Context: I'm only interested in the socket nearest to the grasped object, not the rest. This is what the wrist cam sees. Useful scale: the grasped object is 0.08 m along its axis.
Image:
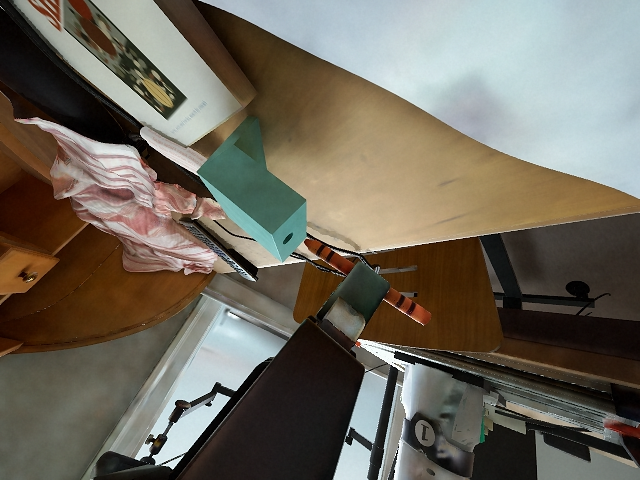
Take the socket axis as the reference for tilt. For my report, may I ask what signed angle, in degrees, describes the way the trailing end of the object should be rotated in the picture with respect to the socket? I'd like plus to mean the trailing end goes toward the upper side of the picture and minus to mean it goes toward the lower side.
-6°
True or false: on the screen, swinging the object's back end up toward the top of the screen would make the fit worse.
True
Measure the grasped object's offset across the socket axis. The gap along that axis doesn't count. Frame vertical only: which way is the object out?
Toward the top
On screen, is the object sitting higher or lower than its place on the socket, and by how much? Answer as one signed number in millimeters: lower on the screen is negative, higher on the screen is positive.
+5 mm
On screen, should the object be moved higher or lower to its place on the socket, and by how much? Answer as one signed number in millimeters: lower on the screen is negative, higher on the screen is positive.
-5 mm
